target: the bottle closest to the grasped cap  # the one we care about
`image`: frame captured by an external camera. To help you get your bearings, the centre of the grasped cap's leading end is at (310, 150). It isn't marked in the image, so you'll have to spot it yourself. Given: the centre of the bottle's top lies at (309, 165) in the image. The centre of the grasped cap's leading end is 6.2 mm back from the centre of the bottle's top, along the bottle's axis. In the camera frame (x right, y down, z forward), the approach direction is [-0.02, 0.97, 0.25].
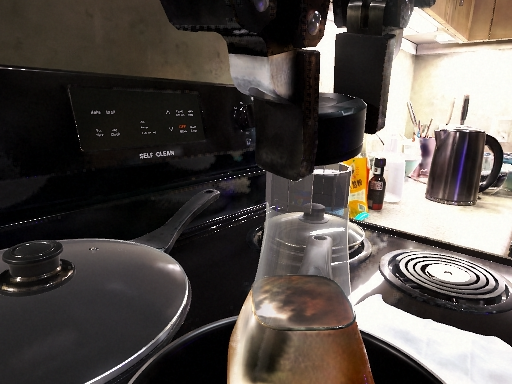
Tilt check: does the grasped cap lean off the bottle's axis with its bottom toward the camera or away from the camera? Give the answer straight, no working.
Away
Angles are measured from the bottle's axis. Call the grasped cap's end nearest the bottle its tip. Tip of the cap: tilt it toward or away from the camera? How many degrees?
Toward, 13°
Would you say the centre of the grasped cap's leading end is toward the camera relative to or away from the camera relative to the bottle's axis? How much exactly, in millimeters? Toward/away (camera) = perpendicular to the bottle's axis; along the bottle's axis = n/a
Unclear from this view: probably between 4 mm toward and 7 mm away. I'd look again from closer, or from another side.
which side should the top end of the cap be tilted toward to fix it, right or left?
right
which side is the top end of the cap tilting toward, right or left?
left
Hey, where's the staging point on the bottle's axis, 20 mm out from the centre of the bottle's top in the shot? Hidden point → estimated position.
(312, 115)
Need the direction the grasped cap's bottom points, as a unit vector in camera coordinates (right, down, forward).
[0.05, 0.88, 0.46]
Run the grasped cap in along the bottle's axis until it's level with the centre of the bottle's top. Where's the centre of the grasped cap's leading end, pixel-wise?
(309, 165)
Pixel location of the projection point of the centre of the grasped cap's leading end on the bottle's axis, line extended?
(310, 150)
